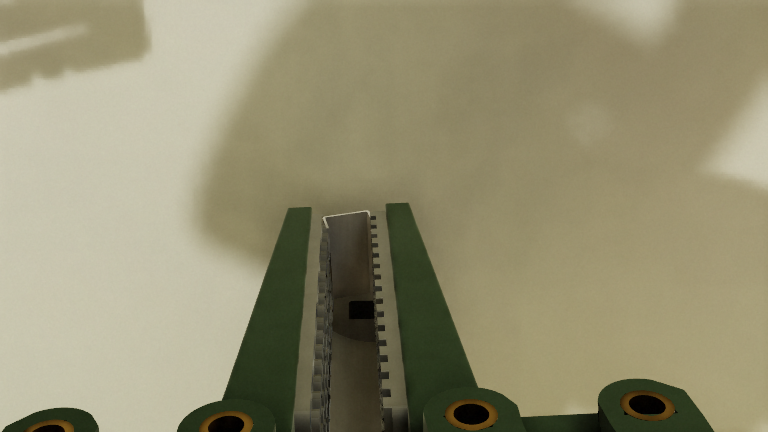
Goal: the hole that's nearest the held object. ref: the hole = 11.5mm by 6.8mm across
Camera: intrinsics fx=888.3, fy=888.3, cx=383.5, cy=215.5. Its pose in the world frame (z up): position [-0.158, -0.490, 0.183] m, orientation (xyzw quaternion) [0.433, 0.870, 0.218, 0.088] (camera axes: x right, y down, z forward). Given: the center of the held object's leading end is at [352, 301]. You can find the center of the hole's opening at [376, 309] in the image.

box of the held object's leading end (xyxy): [327, 291, 377, 311]
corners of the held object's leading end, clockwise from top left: [327, 298], [371, 291], [377, 304], [332, 311]
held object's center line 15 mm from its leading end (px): [349, 238]
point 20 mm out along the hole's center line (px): [377, 223]
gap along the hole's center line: 1.7 mm
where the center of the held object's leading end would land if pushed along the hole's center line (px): [352, 308]
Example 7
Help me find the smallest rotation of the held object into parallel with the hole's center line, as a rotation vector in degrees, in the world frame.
[2, -2, -2]
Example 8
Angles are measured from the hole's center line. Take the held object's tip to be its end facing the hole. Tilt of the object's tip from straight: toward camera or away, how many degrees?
Away, 3°
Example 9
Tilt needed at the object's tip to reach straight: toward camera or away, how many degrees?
Toward, 3°
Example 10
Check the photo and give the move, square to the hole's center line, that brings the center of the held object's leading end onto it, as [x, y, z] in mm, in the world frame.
[-3.0, 4.0, 0.5]
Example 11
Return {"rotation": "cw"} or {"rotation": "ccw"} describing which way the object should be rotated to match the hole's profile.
{"rotation": "cw"}
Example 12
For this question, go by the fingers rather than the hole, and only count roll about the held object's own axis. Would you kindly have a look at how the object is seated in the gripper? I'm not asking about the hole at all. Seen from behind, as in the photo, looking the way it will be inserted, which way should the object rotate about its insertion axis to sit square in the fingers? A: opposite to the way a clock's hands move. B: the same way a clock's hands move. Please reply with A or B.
B
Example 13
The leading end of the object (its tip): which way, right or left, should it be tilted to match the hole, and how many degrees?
Left, 2°
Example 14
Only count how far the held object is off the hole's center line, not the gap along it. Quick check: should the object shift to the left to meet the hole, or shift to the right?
It should shift to the right.
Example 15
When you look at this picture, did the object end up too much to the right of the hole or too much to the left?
left
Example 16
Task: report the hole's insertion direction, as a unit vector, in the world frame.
[0.79, 0.61, 0.00]
